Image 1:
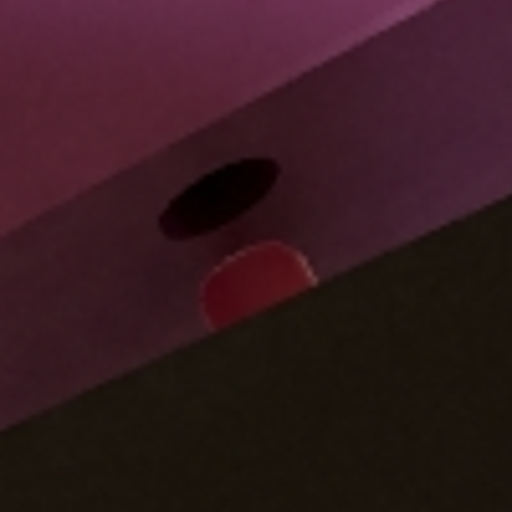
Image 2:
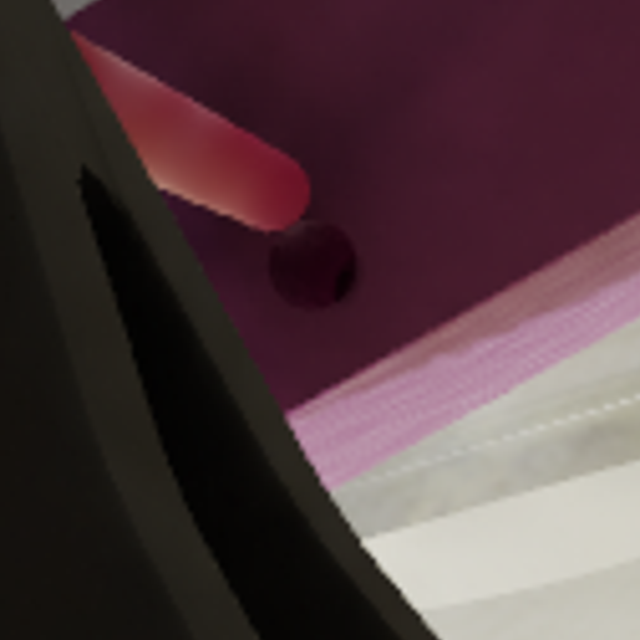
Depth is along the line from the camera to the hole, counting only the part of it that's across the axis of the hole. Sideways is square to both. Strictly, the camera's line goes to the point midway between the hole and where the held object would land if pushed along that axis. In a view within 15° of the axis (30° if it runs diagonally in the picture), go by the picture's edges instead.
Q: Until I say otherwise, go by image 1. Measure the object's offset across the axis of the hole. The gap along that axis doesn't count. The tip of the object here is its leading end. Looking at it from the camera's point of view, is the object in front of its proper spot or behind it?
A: behind

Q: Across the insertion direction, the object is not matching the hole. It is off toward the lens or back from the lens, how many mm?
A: Back from the lens, 5 mm.

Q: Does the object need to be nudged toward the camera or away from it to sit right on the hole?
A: Toward it
